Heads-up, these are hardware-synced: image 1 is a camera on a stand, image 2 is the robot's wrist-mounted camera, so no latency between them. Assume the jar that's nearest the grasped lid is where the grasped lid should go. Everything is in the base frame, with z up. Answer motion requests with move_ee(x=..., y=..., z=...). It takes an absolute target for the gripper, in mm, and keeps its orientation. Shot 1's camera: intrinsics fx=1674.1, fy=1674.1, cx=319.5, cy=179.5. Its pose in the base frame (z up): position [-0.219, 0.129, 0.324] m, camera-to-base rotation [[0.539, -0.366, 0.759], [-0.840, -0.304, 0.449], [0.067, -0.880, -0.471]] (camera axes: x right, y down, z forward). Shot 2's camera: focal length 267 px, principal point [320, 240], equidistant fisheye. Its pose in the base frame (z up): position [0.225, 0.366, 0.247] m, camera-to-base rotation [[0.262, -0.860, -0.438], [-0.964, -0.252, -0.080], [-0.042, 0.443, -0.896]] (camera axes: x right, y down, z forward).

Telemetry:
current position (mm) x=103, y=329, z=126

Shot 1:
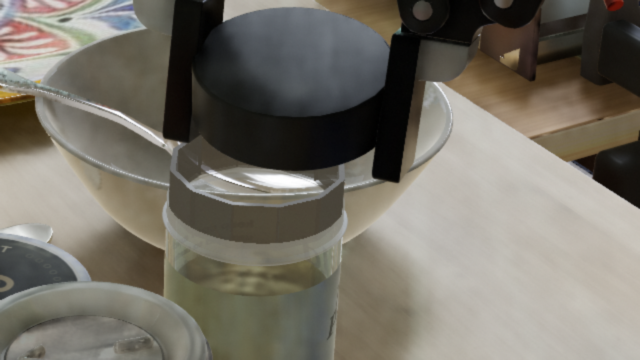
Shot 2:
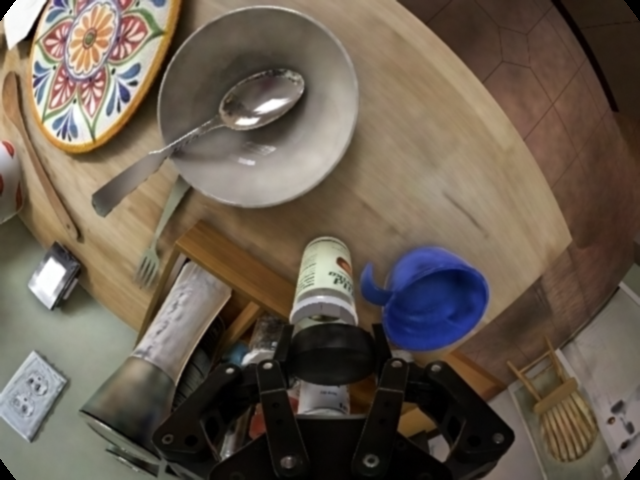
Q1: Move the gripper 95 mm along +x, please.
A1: move_ee(x=198, y=329, z=126)

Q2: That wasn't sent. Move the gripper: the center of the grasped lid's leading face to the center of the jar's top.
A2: move_ee(x=95, y=333, z=113)
